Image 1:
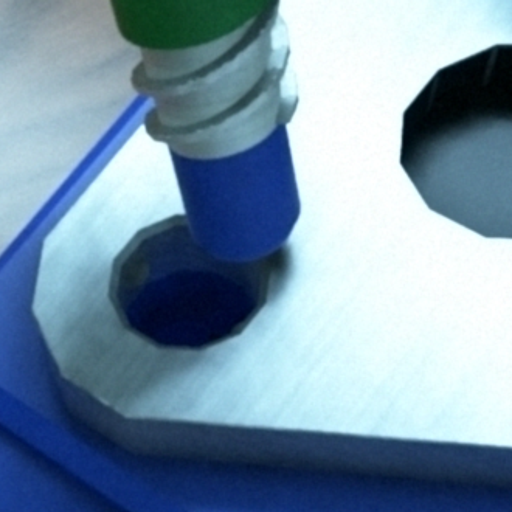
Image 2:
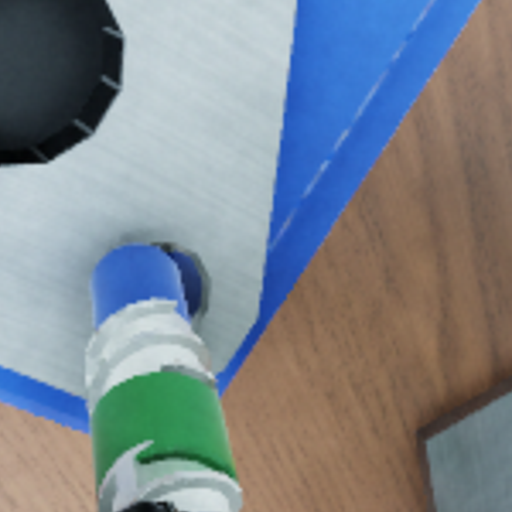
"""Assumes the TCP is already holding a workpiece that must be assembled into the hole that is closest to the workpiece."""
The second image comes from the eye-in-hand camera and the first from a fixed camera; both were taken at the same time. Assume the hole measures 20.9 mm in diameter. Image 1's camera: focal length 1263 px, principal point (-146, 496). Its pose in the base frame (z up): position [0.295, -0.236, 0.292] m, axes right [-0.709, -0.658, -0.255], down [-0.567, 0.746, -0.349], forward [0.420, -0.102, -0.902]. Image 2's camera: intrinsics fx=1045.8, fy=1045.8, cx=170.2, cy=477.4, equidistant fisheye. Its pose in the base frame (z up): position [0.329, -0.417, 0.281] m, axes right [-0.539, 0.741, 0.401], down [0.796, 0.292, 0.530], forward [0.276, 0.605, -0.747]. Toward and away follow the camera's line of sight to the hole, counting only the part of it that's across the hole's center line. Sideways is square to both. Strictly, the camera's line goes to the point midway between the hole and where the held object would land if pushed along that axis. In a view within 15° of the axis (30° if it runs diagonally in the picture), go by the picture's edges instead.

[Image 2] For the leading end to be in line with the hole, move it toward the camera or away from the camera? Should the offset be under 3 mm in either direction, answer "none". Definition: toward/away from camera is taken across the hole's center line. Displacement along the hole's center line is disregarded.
away
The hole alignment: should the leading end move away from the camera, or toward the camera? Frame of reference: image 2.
away
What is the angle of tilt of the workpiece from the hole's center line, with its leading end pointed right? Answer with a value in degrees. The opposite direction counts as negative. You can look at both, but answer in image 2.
20
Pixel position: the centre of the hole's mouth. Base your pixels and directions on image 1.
(188, 280)
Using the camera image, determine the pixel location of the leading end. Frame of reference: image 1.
(248, 232)
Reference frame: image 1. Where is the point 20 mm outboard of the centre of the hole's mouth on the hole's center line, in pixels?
(185, 206)
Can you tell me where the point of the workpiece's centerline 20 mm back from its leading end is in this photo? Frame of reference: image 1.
(223, 122)
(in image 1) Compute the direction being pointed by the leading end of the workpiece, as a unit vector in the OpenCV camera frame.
[0.39, 0.60, 0.70]
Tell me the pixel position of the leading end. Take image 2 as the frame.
(133, 272)
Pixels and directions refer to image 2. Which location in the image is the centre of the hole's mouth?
(153, 300)
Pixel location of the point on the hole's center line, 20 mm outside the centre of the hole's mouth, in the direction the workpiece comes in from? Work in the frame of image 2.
(198, 347)
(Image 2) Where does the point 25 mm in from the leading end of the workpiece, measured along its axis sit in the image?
(147, 362)
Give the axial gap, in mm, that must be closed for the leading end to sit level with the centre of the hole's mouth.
4.1 mm
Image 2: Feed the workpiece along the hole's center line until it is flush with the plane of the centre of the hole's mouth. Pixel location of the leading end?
(125, 264)
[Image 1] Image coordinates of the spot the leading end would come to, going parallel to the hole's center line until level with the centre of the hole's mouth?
(247, 246)
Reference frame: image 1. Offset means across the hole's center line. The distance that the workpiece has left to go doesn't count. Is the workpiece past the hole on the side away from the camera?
Yes
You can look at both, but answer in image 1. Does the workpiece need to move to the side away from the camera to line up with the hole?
No
